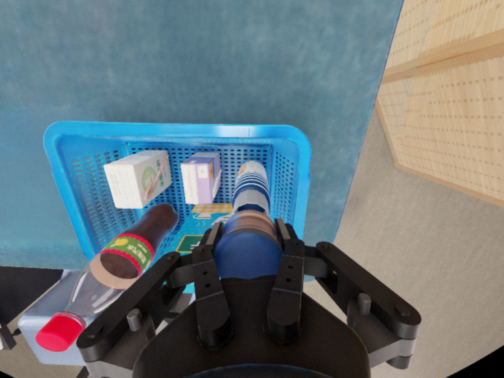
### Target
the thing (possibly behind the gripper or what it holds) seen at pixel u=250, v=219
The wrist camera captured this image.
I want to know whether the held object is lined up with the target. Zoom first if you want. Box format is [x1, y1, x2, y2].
[210, 170, 330, 290]
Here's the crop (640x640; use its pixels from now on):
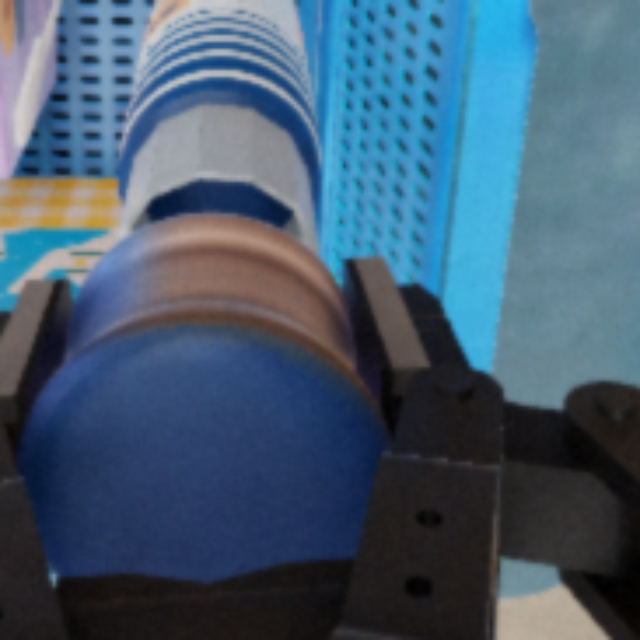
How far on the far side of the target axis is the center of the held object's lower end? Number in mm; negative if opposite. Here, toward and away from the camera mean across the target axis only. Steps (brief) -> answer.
Leading end at (210, 344), target at (217, 263)
Gap along the axis ≈ 33.7 mm
Pushed straight on, it lands at (214, 242)
Its miss has a component of 21.1 px to the near side
Scale that way ≈ 4.45 px/mm
Offset = 21.1 / 4.45 = 4.7 mm
Answer: -4.7
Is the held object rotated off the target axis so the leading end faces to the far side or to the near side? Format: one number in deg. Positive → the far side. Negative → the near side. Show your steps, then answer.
Leading end at (210, 344)
30 mm back along its center line: (206, 459)
If it were straight, that would be at (205, 474)
The difference has a component of 14.7 px to the near side
At about 5.84 px/mm, that's 14.7 / 5.84 = 2.5 mm
Its rear end leans asin(2.5 / 30) = 5° that way, so its leading end points to the far side
Answer: 5
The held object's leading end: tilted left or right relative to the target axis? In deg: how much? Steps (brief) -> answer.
Leading end at (210, 344)
30 mm back along its center line: (206, 459)
If it were straight, that would be at (205, 474)
The difference has a component of 0.3 px right
At about 7.34 px/mm, that's 0.3 / 7.34 = 0.0 mm
Its rear end leans asin(0.0 / 30) = 0° that way
Answer: 0°
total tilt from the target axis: 5°
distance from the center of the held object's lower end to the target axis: 4.8 mm
